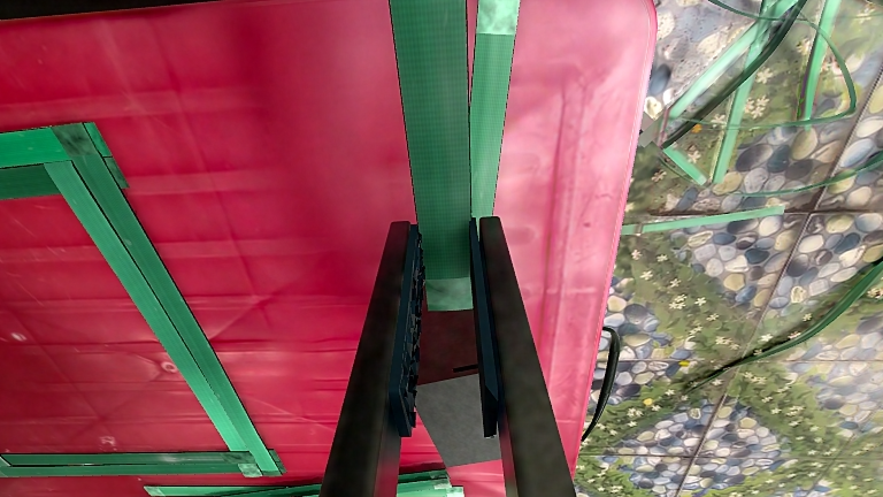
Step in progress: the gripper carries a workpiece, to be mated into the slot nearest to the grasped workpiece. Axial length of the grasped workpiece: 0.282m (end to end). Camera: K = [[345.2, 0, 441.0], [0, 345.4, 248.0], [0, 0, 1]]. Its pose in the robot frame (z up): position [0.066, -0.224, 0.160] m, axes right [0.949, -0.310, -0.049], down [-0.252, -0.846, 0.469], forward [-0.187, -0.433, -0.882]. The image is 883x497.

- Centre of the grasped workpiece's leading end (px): [450, 309]
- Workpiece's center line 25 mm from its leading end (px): [446, 249]
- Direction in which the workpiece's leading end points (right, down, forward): [0.07, 0.82, 0.57]
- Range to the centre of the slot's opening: 13.4 cm
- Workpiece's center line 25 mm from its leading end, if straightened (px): [426, 247]
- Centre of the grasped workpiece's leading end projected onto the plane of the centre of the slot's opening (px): [471, 362]
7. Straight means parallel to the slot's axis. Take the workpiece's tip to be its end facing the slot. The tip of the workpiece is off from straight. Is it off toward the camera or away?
away
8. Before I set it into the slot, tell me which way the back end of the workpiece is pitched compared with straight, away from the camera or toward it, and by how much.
Toward the camera by 10.3°
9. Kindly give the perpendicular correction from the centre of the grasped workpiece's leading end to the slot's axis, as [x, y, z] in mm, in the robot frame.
[0.8, 0.0, 2.5]
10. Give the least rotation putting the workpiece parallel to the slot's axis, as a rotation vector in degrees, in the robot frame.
[-7, 0, 14]
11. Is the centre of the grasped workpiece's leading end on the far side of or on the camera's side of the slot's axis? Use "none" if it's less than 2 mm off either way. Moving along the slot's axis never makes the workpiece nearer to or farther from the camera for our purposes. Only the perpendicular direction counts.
Far side
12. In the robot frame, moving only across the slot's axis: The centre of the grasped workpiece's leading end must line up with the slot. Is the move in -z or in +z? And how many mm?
2.5 mm +z
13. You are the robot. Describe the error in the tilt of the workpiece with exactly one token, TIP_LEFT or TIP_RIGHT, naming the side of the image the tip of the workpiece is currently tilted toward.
TIP_LEFT
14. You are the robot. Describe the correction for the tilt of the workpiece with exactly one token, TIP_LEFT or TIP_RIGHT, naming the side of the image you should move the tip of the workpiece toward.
TIP_RIGHT
